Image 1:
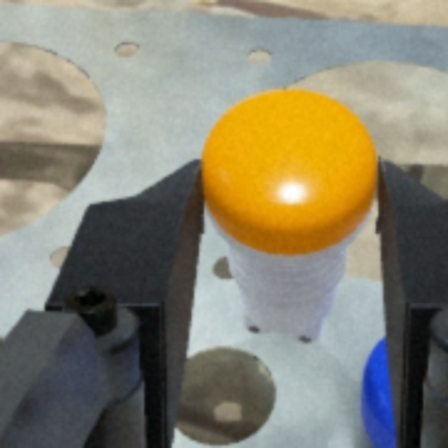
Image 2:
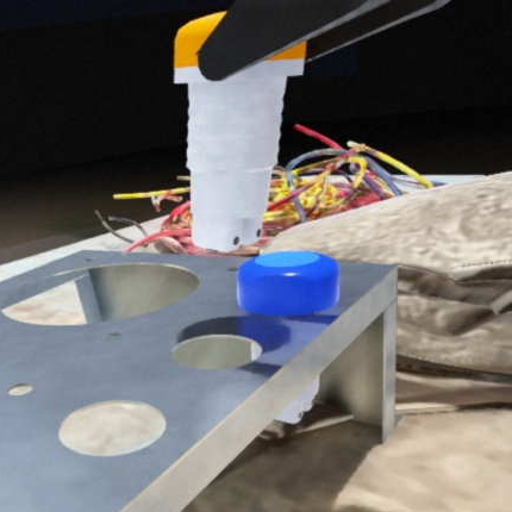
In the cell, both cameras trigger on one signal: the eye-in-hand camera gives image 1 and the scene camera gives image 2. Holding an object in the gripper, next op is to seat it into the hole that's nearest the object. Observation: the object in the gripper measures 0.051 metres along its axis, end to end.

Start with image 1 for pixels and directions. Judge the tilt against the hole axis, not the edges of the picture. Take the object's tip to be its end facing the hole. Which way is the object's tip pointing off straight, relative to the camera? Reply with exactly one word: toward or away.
away
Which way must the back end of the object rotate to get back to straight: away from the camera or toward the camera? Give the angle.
Away from the camera, 6°
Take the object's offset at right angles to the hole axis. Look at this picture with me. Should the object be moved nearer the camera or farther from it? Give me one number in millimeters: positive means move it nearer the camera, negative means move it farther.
+1.2 mm
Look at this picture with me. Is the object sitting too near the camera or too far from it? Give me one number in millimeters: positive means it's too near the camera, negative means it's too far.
-1.2 mm
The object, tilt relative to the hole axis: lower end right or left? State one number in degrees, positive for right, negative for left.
0
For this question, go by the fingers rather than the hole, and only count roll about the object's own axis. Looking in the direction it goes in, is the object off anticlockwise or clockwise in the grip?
clockwise
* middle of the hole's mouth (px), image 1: [220, 394]
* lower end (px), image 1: [286, 314]
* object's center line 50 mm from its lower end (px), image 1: [289, 144]
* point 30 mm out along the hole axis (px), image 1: [214, 299]
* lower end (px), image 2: [225, 246]
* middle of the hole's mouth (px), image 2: [215, 351]
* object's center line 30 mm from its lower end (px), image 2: [233, 116]
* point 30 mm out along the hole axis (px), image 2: [208, 229]
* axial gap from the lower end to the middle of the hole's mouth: 23.0 mm
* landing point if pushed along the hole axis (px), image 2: [229, 331]
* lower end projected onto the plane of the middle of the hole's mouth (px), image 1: [286, 385]
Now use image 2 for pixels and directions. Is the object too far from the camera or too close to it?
Too far from the camera, by 12.4 mm.
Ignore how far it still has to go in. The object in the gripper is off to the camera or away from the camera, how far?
Away from the camera, 12.4 mm.
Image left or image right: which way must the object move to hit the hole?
Image left
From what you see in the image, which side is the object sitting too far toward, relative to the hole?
The right
